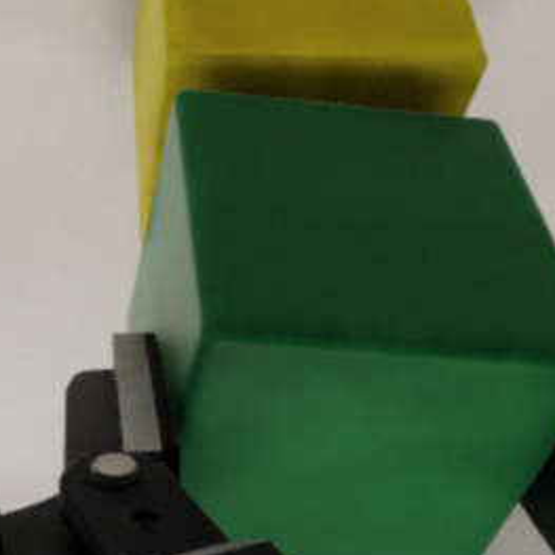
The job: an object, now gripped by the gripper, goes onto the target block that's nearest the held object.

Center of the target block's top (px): [299, 167]
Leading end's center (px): [298, 224]
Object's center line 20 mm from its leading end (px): [318, 311]
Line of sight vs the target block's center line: 50°
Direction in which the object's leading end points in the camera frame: [-0.02, -0.68, 0.73]
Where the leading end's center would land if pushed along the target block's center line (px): [291, 180]

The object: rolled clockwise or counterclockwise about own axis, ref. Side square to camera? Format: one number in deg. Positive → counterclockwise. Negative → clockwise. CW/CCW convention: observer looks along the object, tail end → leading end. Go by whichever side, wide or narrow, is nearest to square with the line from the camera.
-24

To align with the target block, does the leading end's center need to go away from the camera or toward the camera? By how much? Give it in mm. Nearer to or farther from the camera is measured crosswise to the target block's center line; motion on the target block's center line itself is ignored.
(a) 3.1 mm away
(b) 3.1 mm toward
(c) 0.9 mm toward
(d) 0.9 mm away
b

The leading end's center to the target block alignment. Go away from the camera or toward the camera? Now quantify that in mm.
3.1 mm toward

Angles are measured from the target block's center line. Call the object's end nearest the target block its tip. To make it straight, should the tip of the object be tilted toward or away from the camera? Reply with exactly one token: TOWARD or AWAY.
TOWARD

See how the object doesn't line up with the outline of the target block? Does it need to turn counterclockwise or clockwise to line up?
counterclockwise

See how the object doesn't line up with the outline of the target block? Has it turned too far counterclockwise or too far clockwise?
clockwise

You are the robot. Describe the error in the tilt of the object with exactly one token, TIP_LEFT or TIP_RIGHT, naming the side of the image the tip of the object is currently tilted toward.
TIP_LEFT

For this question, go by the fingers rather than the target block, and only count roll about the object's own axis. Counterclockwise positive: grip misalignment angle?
-9°

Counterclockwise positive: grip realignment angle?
+9°

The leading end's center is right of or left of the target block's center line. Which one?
Left
